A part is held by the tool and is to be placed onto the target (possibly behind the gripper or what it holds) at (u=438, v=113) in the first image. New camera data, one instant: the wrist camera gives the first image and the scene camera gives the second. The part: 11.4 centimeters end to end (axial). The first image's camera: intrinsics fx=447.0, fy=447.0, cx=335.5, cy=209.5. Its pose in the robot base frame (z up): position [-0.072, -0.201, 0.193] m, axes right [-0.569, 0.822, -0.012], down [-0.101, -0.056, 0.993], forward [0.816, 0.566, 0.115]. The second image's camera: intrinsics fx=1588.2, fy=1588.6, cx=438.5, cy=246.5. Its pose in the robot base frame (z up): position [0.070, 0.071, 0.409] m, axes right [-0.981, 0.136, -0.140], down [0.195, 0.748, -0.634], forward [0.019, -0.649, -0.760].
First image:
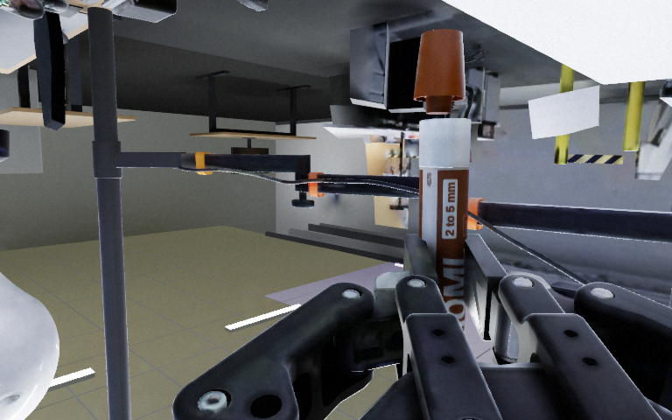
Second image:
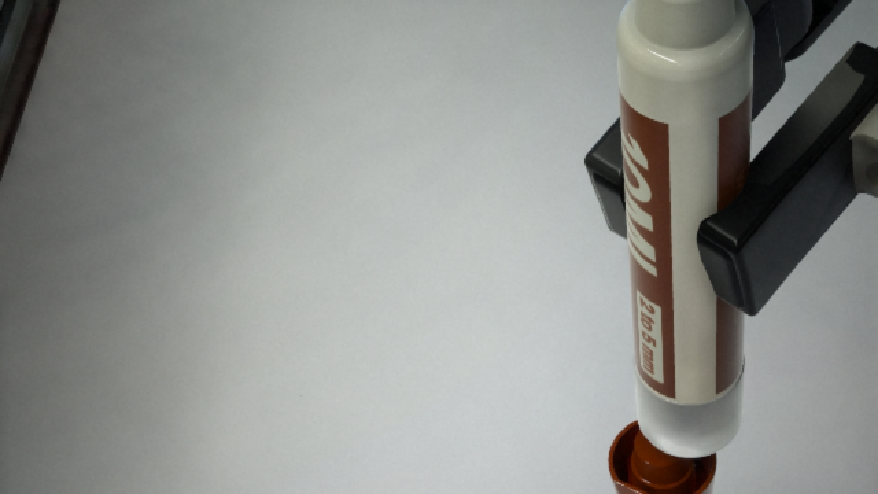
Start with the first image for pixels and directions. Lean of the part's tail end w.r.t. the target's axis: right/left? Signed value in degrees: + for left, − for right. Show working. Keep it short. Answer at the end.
Leading end at (444, 120)
50 mm back along its center line: (442, 257)
If it were straight, that would be at (439, 257)
The difference has a component of 2.6 px right
At about 2.79 px/mm, that's 2.6 / 2.79 = 0.9 mm
Its tail end leans asin(0.9 / 50) = 1° that way, so its leading end points left
Final answer: -1
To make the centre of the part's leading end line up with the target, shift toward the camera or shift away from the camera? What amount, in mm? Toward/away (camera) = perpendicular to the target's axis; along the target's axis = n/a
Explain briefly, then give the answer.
The first image: leading end at (444, 120), target at (438, 113)
The second image: leading end at (689, 413), target at (661, 442)
Let g be the gap along the axis, d the offset away from the first image's camera, and s the offset to the right in the first image
s ≈ 2.3 mm
In the first image it looks 2.4 mm out along the axis: 1.0 g + 0.1 d = 2.4
In the second image it looks 4.7 mm out along the axis: 0.54 g - 0.71 d - 0.45 s = 4.7
Solving: g = 3.0 mm, d = -5.8 mm
Final answer: away, 5.8 mm
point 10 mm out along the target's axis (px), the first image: (437, 140)
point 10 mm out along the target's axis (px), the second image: (659, 410)
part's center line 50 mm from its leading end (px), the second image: (687, 228)
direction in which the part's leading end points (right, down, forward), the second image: [0.13, 0.62, 0.77]
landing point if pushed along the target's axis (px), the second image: (689, 423)
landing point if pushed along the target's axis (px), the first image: (445, 111)
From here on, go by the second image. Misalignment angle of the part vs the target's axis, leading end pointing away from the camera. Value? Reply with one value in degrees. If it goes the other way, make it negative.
1
